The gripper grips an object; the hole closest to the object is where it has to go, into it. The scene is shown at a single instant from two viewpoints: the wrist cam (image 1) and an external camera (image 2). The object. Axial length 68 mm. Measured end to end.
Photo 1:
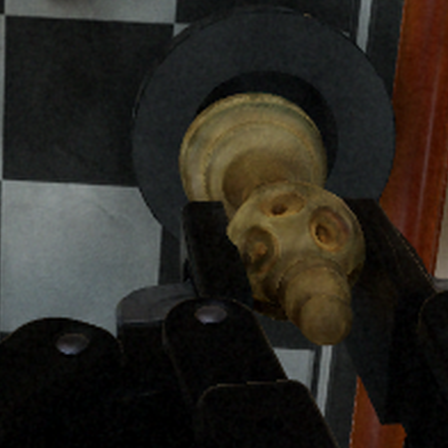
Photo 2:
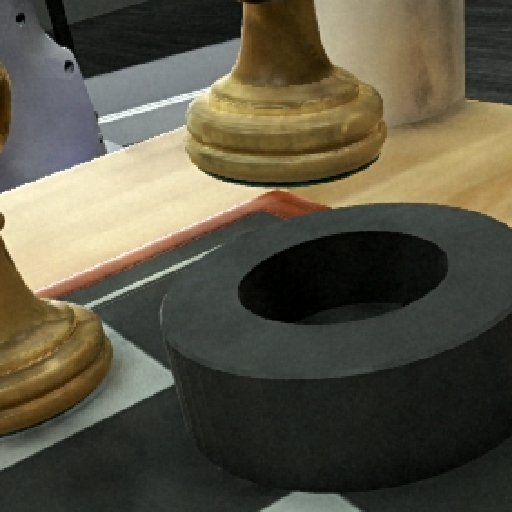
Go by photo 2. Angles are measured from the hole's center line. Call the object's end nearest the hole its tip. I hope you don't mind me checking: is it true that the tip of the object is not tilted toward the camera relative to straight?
Yes
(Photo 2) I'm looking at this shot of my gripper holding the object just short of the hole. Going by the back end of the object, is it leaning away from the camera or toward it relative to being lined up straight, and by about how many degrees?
Toward the camera, 4°
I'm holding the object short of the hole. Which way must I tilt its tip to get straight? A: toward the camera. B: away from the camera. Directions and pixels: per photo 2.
A
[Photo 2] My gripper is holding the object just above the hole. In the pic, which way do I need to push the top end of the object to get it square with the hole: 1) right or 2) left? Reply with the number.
2
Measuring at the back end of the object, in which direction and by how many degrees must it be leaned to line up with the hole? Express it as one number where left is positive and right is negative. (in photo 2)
+8°
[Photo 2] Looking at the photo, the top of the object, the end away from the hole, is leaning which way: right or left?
right
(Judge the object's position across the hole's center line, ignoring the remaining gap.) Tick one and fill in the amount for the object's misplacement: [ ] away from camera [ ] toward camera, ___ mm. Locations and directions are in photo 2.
Toward camera, 1.9 mm
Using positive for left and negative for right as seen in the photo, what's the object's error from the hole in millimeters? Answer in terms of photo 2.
+5.0 mm
